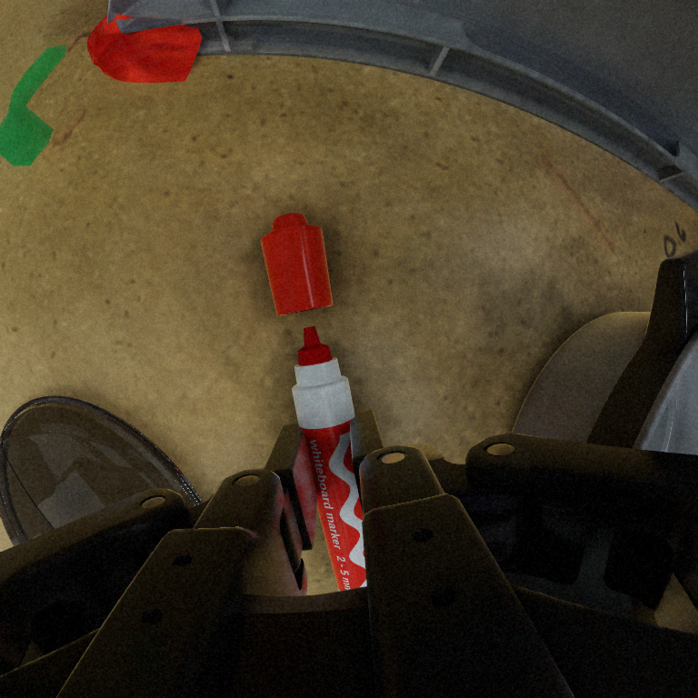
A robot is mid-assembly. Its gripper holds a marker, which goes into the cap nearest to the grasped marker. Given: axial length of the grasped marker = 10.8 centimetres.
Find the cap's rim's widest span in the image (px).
47
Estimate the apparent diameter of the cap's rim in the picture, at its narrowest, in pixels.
1
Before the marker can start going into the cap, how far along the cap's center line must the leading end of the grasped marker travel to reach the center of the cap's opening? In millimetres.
5 mm
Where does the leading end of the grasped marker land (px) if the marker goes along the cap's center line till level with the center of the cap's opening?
[305, 310]
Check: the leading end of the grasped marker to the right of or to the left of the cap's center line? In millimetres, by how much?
0 mm
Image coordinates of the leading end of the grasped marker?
[309, 327]
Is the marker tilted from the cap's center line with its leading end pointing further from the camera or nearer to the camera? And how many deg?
1° further
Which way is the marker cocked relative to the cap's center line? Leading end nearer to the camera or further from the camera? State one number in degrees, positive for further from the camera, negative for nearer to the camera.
+1
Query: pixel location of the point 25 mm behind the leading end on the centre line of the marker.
[325, 412]
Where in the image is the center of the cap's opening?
[305, 310]
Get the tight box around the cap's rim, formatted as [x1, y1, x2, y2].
[282, 306, 328, 315]
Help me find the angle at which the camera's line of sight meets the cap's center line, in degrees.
89
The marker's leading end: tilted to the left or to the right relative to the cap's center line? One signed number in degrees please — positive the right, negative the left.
+1
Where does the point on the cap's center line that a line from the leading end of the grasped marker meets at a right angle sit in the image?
[308, 327]
